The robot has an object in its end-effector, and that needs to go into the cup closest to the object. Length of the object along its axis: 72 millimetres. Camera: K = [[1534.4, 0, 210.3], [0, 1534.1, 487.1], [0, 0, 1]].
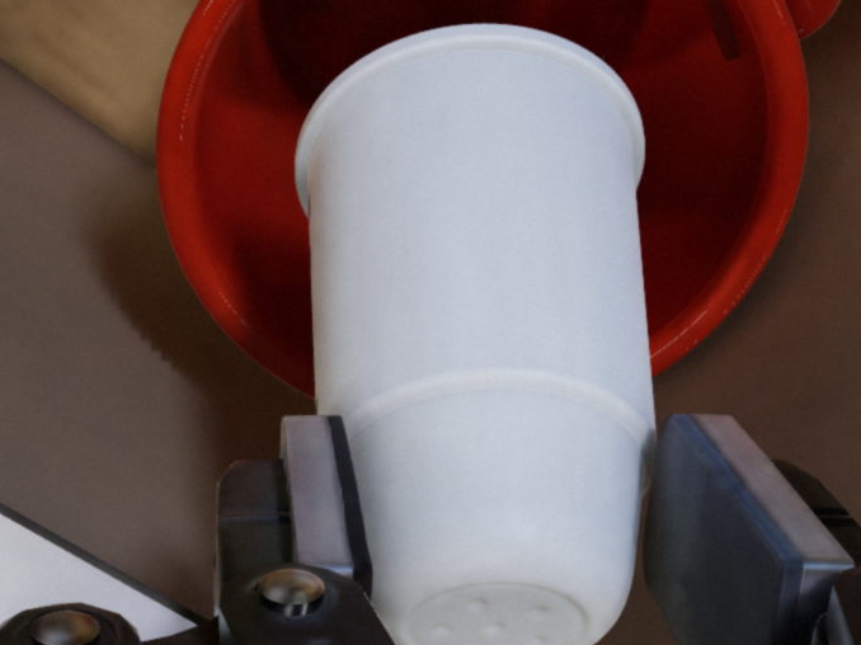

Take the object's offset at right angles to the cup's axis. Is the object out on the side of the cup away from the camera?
No
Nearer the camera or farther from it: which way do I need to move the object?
Farther from it.
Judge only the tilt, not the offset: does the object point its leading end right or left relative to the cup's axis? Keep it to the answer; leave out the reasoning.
right
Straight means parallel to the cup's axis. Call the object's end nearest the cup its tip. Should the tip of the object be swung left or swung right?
It should be swung left.
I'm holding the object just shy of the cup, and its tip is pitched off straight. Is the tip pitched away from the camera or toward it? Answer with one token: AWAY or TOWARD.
TOWARD
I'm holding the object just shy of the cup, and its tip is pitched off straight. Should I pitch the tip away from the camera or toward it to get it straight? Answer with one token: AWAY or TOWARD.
AWAY
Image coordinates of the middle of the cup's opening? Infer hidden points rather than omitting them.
(474, 175)
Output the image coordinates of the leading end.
(466, 154)
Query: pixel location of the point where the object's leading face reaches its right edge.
(642, 132)
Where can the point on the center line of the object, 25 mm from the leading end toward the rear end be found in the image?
(474, 296)
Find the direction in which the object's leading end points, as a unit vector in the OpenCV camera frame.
[0.05, -0.83, 0.56]
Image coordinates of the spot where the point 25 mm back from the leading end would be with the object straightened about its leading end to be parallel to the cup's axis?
(476, 245)
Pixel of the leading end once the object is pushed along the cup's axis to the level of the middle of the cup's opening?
(463, 127)
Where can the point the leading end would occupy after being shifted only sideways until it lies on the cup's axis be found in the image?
(477, 204)
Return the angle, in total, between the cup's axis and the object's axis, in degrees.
18
